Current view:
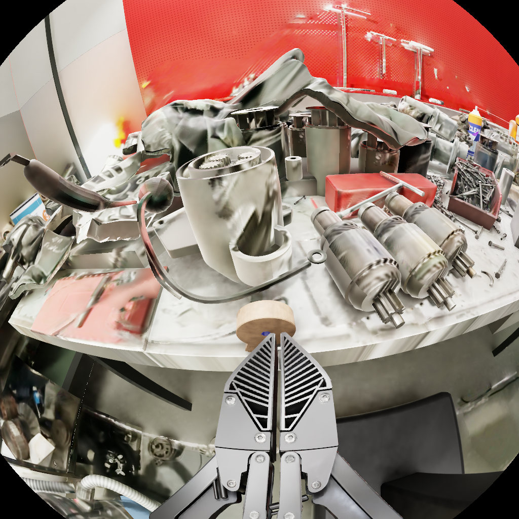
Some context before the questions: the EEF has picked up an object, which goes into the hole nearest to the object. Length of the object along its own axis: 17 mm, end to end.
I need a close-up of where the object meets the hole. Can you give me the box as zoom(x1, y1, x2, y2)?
zoom(230, 300, 330, 400)
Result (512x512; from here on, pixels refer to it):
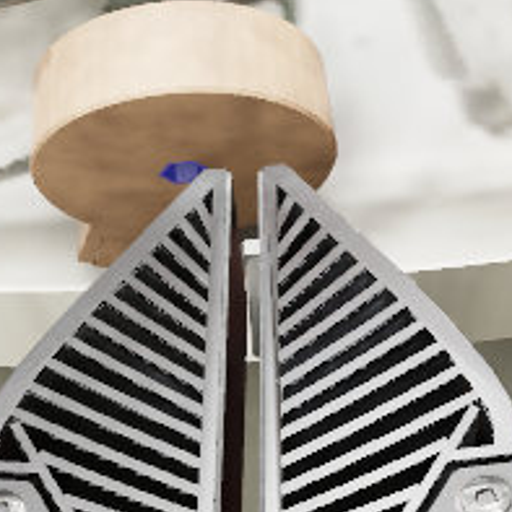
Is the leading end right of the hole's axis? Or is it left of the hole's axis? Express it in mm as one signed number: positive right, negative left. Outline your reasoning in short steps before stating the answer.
Leading end at [254, 249], hole at [184, 172]
Gap along the axis ≈ 11.7 mm
Pushed straight in, it lands at [247, 175]
Its miss has a component of 62.4 px right
Scale that way ≈ 7.07 px/mm
Offset = 62.4 / 7.07 = 8.8 mm
So: 8.8
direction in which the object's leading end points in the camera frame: [-0.01, -0.52, 0.85]
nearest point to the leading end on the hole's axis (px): [189, 246]
